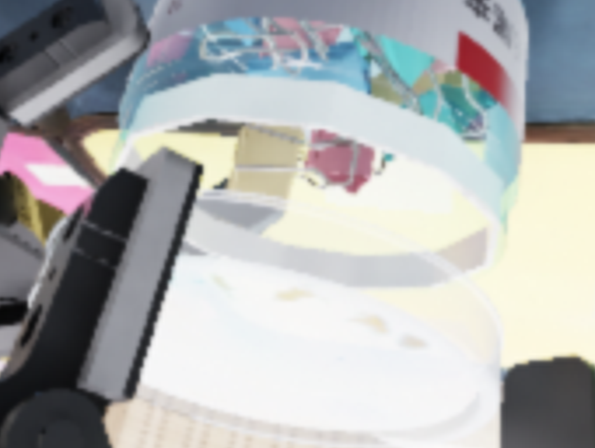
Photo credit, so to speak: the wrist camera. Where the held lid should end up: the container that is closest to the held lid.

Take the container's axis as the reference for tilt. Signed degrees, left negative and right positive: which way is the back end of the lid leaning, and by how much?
+1.6°

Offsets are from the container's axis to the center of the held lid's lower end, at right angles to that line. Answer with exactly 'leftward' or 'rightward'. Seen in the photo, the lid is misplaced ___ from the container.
leftward

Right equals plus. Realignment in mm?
4 mm

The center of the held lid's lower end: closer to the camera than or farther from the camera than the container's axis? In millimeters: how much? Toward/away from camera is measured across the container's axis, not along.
Can't tell exactly from this view: somewhere between 10 mm closer and 0 mm. I'd look again from closer, or from another side.

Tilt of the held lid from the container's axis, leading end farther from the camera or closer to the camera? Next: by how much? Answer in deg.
farther, 7.4 deg
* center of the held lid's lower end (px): (264, 313)
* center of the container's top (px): (299, 219)
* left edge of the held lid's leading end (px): (49, 267)
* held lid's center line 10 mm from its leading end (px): (256, 356)
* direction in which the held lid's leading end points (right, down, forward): [0.20, -0.77, 0.61]
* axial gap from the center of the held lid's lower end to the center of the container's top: 25 mm
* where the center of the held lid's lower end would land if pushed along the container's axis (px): (285, 214)
